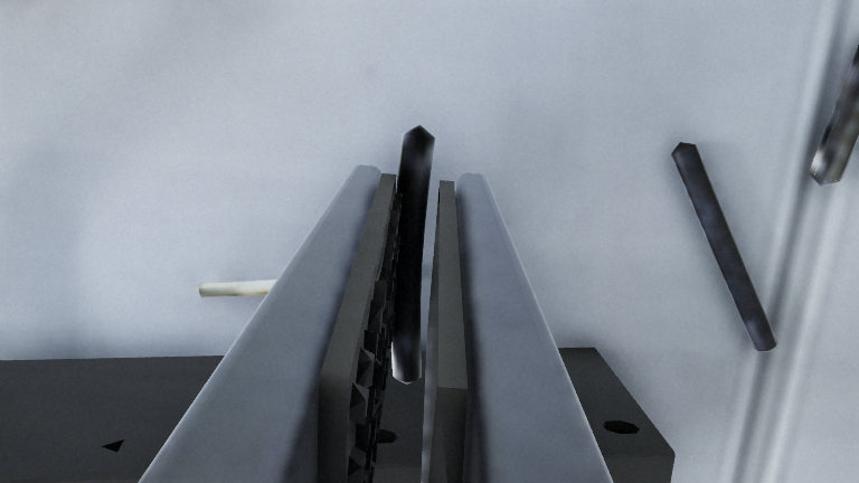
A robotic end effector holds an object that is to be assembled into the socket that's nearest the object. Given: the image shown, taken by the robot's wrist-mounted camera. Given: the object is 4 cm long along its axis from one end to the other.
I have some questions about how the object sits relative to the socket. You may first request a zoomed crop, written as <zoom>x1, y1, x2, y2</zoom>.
<zoom>260, 183, 560, 483</zoom>
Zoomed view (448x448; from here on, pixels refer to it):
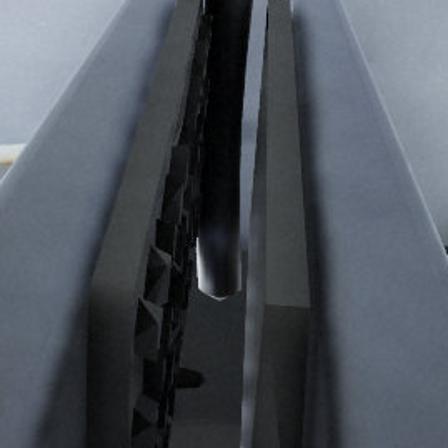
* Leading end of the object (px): (218, 300)
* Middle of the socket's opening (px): (177, 377)
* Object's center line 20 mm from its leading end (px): (226, 120)
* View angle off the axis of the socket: 55.4°
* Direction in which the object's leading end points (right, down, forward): [-0.05, 0.94, 0.34]
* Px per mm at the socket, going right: 9.5
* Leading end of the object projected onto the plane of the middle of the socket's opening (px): (216, 377)
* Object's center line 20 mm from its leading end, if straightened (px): (222, 117)
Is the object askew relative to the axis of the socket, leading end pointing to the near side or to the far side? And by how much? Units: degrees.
1.9° to the far side
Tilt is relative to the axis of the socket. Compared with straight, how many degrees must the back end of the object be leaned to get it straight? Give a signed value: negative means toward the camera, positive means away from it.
+1.9°
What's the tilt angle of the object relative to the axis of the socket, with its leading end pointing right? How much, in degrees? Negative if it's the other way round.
-1.0
